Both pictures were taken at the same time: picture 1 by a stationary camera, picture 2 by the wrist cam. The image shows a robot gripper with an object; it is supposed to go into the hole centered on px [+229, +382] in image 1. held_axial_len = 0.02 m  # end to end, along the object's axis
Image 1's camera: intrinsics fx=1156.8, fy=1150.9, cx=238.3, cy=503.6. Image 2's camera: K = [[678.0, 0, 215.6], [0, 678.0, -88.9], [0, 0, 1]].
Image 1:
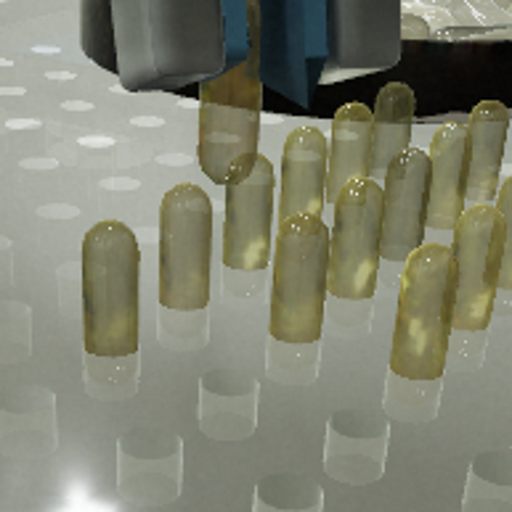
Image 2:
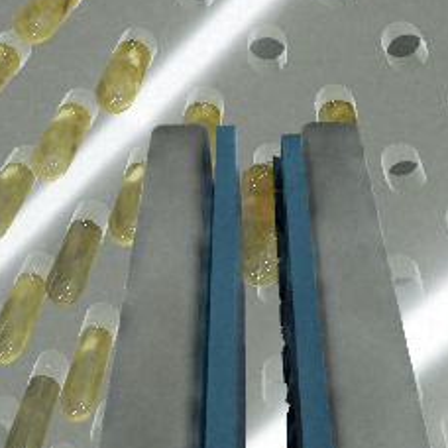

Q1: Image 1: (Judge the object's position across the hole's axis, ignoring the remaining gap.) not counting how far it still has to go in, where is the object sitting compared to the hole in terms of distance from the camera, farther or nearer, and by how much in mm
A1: farther, 8.5 mm
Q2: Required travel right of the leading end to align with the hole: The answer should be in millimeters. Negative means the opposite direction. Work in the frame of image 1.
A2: +1.5
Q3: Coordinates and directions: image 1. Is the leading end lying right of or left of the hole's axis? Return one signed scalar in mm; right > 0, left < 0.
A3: -1.5
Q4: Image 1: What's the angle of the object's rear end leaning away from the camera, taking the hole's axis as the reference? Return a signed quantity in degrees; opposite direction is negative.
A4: -3
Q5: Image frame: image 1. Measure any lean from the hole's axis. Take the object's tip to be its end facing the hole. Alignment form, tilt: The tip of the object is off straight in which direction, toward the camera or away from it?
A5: The tip is off straight by 3° away from the camera.
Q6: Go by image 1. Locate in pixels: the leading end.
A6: (225, 184)
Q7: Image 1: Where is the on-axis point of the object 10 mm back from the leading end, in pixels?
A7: (231, 87)
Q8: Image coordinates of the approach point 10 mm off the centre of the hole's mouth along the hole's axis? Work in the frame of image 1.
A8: (234, 296)
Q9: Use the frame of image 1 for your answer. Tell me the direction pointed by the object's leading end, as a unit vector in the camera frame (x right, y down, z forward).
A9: [-0.06, 0.80, 0.60]
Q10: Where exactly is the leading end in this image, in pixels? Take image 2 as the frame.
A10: (261, 174)
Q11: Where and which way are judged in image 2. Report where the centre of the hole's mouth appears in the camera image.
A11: (266, 55)
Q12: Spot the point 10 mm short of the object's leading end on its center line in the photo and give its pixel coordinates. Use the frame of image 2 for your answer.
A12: (260, 220)
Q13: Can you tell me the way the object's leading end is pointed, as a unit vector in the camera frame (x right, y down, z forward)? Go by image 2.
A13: [0.08, -0.16, 0.98]
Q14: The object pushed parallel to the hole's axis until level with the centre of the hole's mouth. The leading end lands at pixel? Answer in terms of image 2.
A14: (263, 105)
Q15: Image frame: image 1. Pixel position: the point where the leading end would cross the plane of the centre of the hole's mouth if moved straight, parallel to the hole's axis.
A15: (217, 347)
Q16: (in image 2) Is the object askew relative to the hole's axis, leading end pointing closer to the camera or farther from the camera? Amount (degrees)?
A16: 3 degrees farther
